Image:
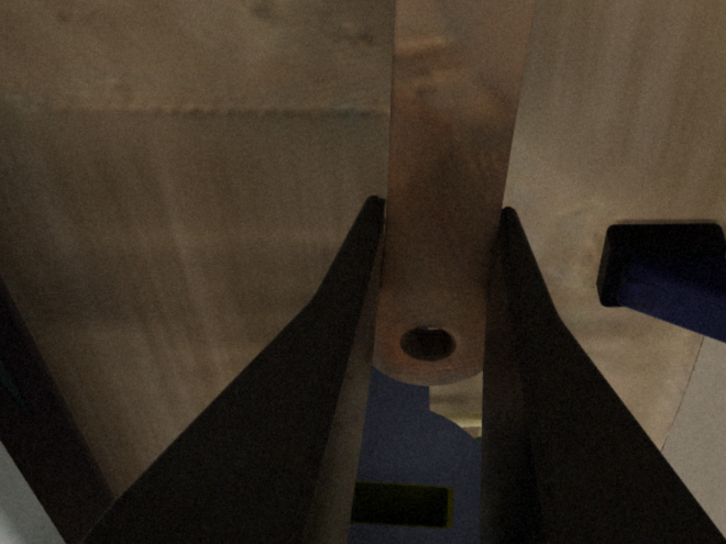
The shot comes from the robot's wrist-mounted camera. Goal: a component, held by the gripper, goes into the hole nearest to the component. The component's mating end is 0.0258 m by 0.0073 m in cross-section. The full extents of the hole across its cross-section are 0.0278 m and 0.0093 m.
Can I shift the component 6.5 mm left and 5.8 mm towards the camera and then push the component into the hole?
Yes. It's already straight, so go ahead.
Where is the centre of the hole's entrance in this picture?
(385, 503)
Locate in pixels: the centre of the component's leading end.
(425, 371)
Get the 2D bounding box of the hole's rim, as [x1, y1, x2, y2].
[318, 480, 448, 526]
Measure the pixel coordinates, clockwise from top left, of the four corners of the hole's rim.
(325, 480), (448, 488), (446, 526), (318, 519)
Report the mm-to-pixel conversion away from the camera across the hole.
4.2
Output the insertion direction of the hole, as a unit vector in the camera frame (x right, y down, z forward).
[-0.09, 0.71, 0.70]
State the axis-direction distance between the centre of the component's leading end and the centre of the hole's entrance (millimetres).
41.7
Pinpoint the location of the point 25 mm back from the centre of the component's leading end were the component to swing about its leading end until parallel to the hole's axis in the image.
(432, 285)
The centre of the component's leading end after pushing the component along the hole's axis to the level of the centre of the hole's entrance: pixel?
(415, 480)
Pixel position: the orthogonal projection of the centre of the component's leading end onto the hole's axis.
(389, 395)
